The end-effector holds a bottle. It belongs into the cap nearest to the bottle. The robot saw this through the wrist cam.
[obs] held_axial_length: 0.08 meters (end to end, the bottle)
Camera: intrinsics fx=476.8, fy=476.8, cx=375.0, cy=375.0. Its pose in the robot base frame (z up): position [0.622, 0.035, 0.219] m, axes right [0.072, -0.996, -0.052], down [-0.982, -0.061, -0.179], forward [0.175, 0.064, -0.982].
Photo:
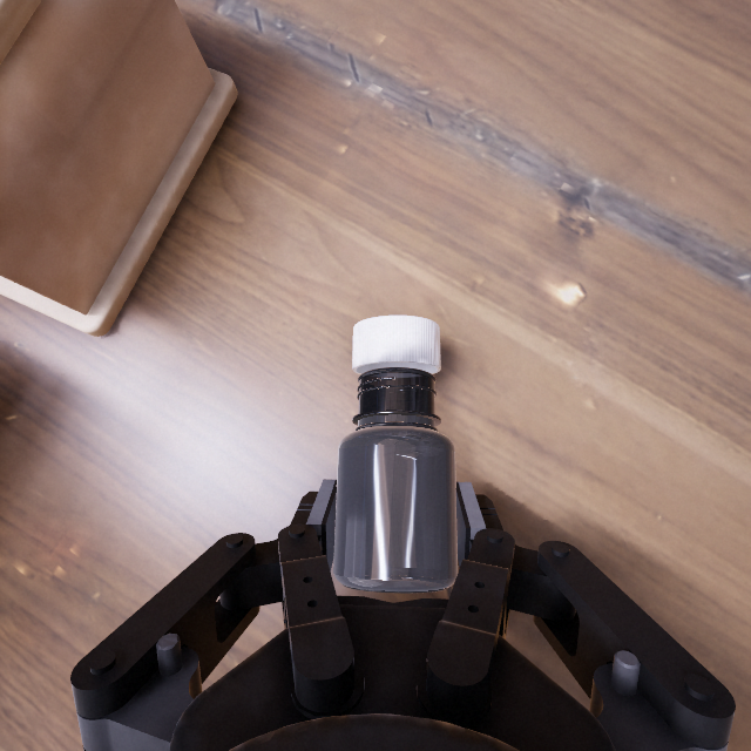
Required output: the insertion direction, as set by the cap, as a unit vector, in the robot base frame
[1.00, 0.07, 0.00]
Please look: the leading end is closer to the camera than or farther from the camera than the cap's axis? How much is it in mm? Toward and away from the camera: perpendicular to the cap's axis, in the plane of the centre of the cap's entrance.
Hard to tell from this view: somewhere between 5 mm closer and 6 mm farther. I'd look again from closer, or from another side.
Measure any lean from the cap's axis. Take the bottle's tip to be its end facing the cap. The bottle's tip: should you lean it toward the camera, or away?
toward
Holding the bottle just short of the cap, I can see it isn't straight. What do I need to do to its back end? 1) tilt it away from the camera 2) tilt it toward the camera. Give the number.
1
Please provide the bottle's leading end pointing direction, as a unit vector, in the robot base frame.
[0.99, 0.06, -0.12]
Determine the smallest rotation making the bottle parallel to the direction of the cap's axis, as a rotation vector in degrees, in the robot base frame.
[0, -6, 0]
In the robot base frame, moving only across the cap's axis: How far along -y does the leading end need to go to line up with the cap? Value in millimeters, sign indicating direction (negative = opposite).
0
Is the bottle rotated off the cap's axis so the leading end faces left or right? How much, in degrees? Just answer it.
Right, 1°
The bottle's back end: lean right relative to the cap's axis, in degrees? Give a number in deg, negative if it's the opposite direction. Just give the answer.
-1
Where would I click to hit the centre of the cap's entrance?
(396, 370)
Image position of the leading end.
(396, 378)
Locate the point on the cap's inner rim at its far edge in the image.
(396, 377)
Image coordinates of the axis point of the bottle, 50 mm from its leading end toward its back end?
(396, 501)
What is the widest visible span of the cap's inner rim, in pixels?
81 px
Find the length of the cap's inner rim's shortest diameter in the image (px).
16 px
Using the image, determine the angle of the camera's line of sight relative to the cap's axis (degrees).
79°
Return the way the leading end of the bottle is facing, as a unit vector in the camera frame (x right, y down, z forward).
[0.02, -0.96, 0.29]
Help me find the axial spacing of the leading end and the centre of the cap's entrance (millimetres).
3 mm
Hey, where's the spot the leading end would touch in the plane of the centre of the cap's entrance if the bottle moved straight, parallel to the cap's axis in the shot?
(396, 371)
